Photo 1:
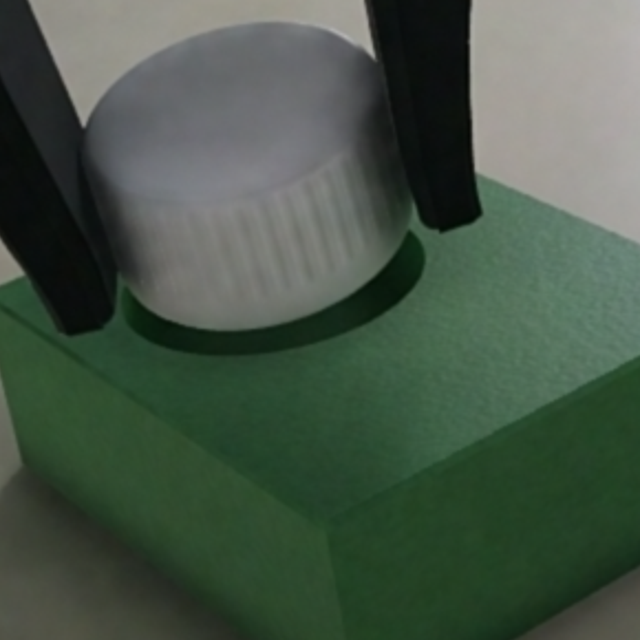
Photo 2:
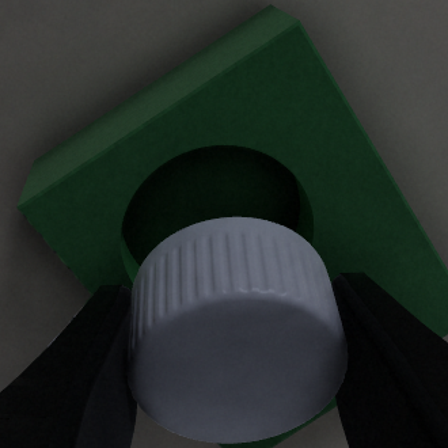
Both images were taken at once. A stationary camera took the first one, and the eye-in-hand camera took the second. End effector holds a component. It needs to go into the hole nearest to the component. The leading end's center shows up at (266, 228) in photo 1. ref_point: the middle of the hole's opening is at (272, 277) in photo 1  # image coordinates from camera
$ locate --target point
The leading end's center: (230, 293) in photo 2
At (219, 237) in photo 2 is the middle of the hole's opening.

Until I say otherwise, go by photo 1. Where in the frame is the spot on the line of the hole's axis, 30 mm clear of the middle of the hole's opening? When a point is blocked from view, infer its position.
(230, 51)
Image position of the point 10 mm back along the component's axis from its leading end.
(246, 162)
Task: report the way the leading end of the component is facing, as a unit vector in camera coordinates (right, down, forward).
[0.19, 0.76, 0.62]
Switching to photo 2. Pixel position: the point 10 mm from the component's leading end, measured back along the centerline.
(235, 336)
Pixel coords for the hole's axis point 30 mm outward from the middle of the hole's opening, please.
(247, 328)
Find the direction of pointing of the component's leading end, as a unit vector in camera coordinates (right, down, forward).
[-0.08, -0.48, 0.87]
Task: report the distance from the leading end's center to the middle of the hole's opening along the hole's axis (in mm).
9.8
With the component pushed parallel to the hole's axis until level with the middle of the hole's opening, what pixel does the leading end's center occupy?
(223, 267)
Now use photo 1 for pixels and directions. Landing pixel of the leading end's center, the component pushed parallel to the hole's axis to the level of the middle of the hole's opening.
(279, 300)
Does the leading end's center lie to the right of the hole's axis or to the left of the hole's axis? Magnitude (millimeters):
0.3 mm right
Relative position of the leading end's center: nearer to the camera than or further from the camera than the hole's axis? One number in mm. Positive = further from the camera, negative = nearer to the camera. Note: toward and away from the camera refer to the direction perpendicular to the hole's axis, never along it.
-6.5
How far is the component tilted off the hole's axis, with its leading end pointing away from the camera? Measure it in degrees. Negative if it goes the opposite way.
13
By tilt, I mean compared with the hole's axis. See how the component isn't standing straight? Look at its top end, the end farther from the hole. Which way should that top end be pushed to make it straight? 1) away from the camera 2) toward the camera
1
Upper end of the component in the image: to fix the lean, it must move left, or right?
right
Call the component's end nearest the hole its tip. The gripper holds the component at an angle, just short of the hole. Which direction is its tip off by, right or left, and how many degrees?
Right, 5 degrees
